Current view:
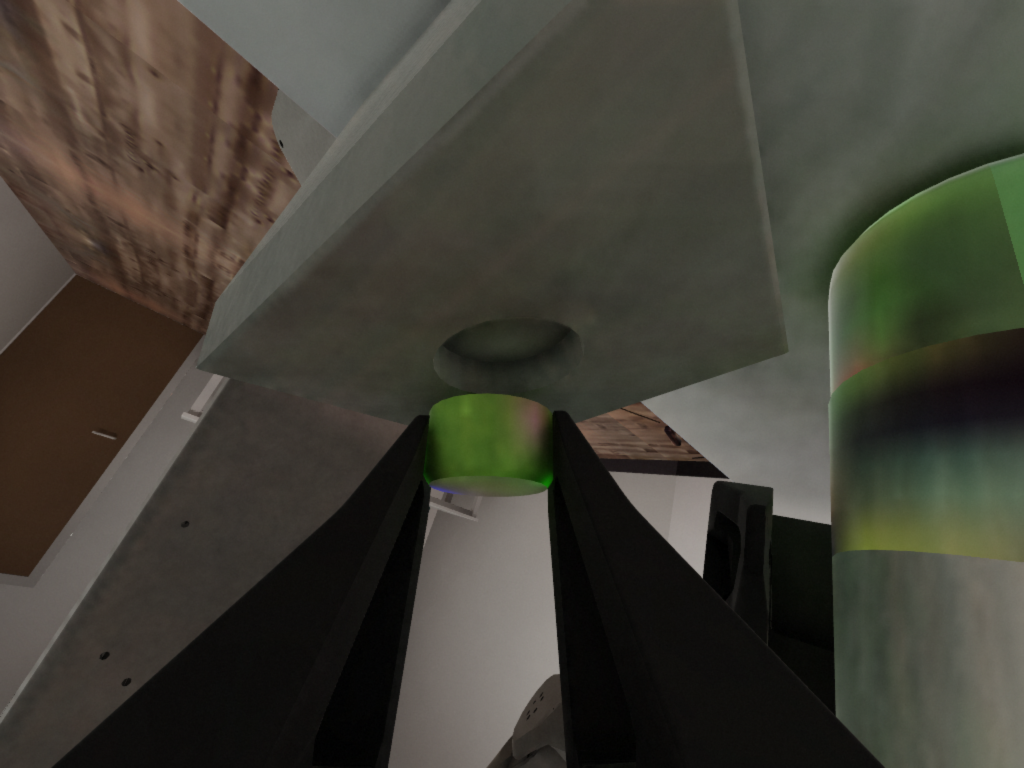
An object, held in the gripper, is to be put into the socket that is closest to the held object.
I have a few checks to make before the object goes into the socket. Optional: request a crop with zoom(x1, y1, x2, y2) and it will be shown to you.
zoom(320, 200, 660, 540)
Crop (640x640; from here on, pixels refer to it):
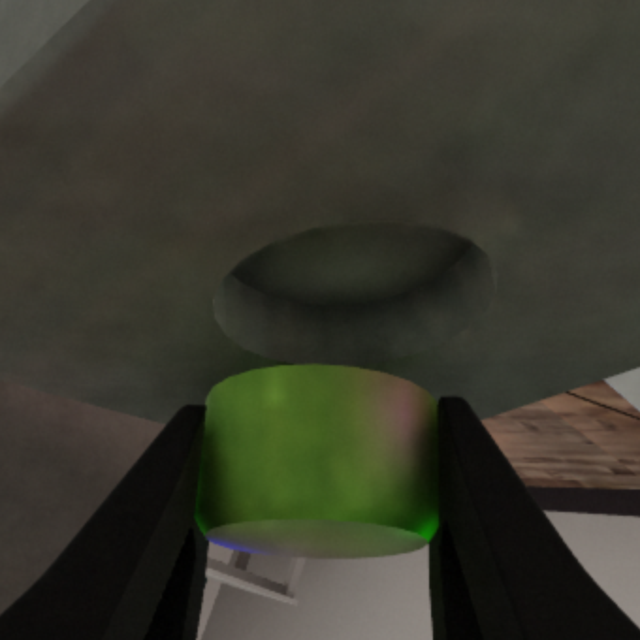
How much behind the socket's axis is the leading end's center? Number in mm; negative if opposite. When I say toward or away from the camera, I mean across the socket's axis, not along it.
12.1
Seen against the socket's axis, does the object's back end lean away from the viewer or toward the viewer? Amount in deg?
away, 1.1°
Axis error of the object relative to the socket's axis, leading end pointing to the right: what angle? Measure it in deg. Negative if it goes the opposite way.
7.3
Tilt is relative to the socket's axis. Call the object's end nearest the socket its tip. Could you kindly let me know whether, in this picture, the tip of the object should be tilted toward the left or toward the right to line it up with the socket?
The tip should be tilted toward the left.
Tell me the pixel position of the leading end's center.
(323, 410)
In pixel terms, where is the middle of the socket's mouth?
(357, 306)
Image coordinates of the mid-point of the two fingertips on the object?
(322, 429)
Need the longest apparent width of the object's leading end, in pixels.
232 px
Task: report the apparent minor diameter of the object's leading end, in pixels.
80 px
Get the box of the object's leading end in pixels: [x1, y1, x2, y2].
[206, 364, 438, 444]
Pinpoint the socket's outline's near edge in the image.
(353, 221)
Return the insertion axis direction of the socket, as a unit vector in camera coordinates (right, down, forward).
[-0.11, -0.89, 0.44]
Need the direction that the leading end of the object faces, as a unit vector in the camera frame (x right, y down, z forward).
[0.02, -0.91, 0.42]
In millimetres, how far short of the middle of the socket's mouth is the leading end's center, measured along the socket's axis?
8.4 mm
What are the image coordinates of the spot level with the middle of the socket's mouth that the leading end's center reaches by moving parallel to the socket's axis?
(318, 353)
